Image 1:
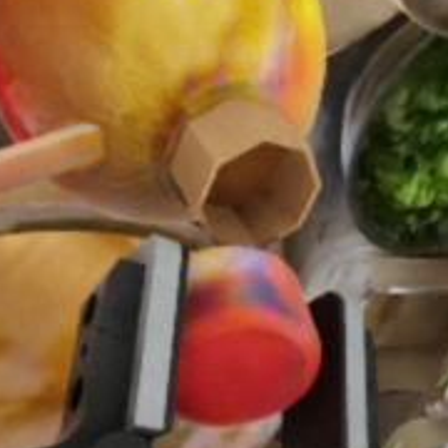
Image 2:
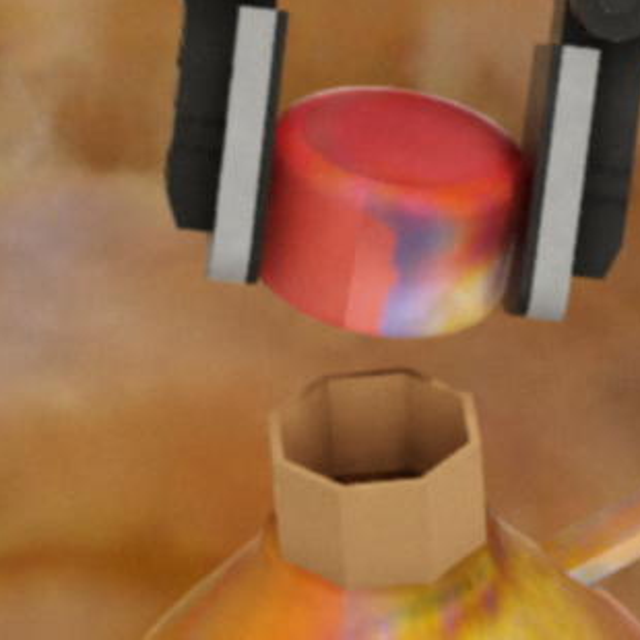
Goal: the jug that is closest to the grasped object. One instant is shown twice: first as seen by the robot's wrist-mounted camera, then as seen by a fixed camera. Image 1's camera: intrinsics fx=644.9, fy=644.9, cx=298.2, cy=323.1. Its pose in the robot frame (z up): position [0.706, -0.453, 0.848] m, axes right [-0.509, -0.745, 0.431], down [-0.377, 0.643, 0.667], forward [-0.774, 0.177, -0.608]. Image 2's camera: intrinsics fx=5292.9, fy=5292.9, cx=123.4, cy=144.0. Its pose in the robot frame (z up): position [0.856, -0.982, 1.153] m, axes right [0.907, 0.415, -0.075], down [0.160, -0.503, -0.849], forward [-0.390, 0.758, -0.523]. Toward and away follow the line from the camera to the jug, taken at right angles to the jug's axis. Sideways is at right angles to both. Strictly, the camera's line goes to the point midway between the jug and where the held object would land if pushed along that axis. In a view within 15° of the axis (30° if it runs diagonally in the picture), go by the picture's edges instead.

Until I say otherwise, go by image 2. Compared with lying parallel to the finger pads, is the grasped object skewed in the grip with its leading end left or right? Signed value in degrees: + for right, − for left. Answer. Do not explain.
0

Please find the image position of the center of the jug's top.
(373, 427)

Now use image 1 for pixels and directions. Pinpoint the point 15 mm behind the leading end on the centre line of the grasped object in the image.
(234, 353)

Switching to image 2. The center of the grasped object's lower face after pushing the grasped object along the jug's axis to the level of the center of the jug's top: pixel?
(380, 329)

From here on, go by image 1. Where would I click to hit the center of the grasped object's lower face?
(223, 305)

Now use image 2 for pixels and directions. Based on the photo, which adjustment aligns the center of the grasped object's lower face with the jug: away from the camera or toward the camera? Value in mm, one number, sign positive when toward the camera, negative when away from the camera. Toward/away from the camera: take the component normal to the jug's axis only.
23.9

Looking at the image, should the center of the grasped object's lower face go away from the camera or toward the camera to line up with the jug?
toward

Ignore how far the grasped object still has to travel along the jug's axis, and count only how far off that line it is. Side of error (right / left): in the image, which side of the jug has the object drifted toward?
Right

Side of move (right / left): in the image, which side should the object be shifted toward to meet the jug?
Left

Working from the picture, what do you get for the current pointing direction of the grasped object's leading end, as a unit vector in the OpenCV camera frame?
[-0.12, 0.88, 0.46]

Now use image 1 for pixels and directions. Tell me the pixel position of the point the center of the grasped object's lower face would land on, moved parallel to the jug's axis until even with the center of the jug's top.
(209, 281)

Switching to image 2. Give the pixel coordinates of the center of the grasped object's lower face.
(377, 277)

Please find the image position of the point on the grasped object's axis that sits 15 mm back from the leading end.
(392, 183)

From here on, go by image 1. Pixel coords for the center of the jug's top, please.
(261, 198)

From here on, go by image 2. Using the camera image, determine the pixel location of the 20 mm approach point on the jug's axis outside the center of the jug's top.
(365, 305)

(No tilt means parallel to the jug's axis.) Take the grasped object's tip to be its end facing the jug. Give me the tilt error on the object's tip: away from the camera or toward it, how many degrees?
Toward the camera, 4°

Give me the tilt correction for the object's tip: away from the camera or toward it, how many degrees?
Away from the camera, 4°

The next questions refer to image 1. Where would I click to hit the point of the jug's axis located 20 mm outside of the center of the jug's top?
(300, 253)
